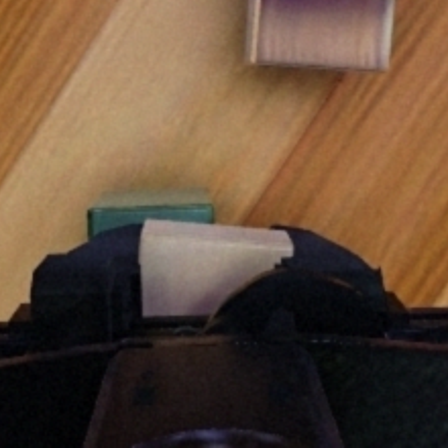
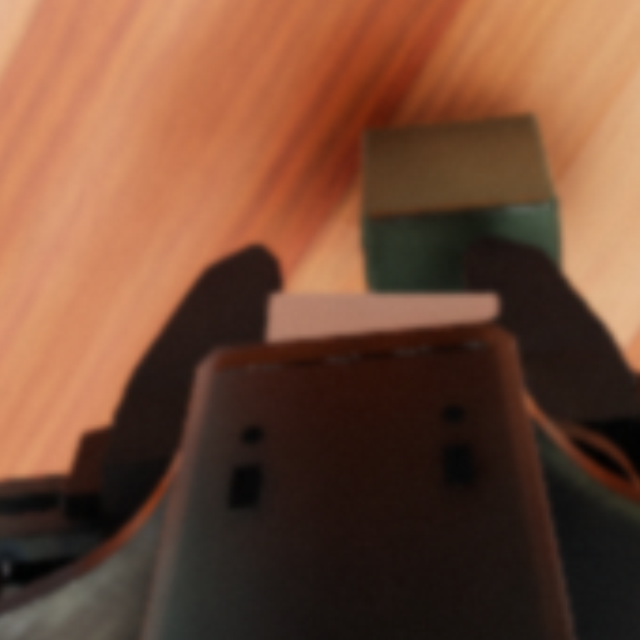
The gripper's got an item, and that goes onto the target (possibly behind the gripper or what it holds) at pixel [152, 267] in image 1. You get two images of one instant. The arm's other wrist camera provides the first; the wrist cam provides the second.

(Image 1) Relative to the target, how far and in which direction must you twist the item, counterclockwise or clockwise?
Twist it 8° counterclockwise.

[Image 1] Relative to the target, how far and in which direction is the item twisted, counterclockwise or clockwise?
It's twisted 8° clockwise.

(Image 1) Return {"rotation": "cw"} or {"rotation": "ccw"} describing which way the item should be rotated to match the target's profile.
{"rotation": "ccw"}

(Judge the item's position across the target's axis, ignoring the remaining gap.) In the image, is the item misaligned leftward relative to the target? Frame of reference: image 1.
No

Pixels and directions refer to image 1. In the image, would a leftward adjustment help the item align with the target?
Yes
